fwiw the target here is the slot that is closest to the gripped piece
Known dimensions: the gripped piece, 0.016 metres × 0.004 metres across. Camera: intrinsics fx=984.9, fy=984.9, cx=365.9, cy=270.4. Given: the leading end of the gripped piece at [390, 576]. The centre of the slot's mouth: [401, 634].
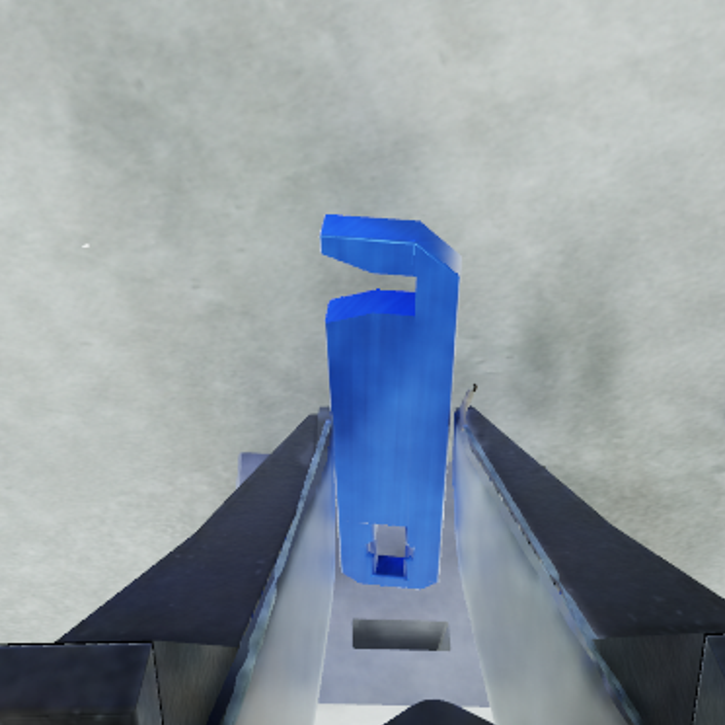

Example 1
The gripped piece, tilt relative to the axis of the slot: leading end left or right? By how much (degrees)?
6° right
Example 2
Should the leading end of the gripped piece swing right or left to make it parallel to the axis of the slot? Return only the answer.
left
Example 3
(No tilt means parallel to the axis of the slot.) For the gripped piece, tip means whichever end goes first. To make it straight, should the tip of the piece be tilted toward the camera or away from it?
The tip should be tilted 3° toward the camera.
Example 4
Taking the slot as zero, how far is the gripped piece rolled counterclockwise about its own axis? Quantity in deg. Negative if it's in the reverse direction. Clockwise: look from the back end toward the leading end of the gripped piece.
-9
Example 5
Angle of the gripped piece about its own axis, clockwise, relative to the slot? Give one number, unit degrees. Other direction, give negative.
9
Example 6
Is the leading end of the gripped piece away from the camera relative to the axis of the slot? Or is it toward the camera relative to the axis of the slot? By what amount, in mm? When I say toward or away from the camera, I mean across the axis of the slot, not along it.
1.1 mm toward
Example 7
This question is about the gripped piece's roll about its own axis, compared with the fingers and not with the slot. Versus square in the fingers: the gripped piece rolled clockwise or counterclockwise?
clockwise
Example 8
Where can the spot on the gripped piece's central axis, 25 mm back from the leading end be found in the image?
[391, 491]
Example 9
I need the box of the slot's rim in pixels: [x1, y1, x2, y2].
[351, 618, 451, 651]
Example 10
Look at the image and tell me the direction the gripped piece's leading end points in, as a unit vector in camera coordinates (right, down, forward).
[0.02, 0.72, 0.69]
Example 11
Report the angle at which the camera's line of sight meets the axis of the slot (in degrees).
29
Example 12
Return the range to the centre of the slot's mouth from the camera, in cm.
18.9 cm
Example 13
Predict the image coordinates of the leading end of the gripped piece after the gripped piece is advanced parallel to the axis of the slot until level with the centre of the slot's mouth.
[377, 633]
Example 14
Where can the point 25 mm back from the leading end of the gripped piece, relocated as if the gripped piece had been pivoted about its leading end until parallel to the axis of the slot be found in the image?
[411, 487]
